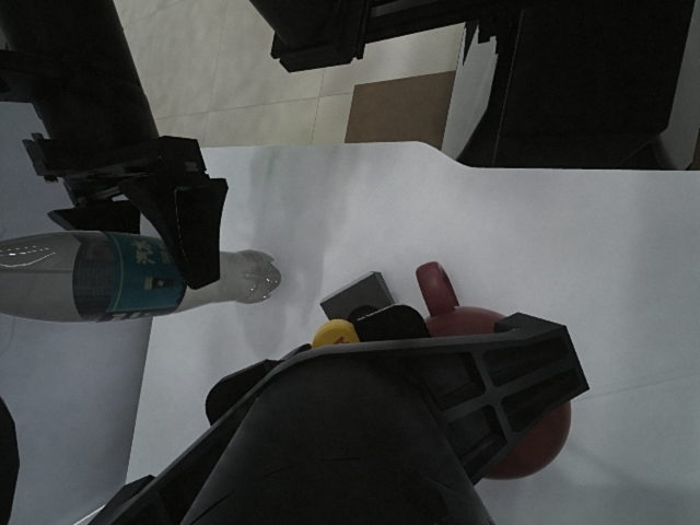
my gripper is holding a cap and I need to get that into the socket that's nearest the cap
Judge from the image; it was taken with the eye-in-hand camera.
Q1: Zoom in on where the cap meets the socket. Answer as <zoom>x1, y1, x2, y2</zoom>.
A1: <zoom>270, 260, 420, 410</zoom>
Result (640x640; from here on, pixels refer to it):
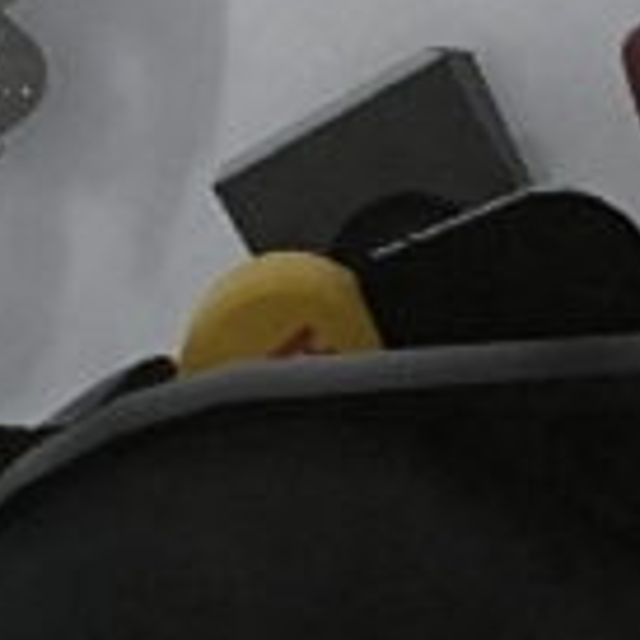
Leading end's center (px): [288, 354]
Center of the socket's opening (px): [412, 279]
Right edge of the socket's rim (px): [498, 266]
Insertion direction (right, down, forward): [-0.03, -0.01, 1.00]
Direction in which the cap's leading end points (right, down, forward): [-0.03, 0.03, 1.00]
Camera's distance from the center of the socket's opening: 20.3 cm

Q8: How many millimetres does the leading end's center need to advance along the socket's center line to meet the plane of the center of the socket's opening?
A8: Can't tell exactly from this far: about 28 to 49 mm. A closer look would settle it.
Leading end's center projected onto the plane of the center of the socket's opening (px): [292, 291]

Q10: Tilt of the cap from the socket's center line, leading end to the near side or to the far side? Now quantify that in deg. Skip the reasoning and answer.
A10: 2 degrees to the far side
